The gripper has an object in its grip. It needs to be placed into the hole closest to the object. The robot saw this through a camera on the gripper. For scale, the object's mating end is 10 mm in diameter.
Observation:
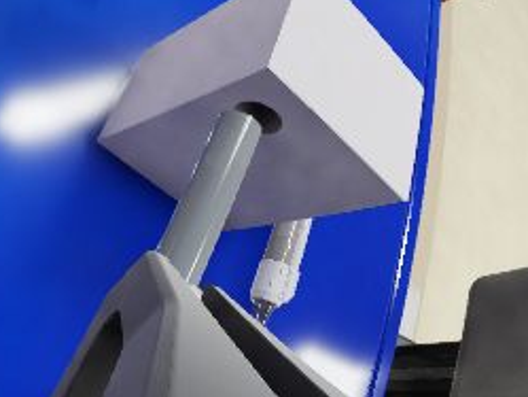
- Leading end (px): (240,123)
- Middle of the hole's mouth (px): (257,118)
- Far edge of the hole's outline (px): (251,131)
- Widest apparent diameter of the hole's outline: 52 px
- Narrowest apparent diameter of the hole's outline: 29 px
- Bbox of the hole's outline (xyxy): [232, 101, 282, 134]
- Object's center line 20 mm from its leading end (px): (206,202)
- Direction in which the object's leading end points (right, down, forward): [0.40, -0.77, 0.50]
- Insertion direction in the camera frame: [0.36, -0.75, 0.55]
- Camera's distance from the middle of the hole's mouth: 12.6 cm
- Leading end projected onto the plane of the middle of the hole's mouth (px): (245,111)
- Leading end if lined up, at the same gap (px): (252,130)
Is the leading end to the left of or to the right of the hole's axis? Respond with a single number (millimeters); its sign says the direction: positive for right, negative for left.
-3
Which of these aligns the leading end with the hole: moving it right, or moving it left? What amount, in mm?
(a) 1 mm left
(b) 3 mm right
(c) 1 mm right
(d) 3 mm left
b
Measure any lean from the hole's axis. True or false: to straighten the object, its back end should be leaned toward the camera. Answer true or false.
true
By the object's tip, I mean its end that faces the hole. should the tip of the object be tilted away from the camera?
yes
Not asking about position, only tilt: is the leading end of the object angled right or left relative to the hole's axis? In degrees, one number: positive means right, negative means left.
2
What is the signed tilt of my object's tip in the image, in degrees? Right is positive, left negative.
2°
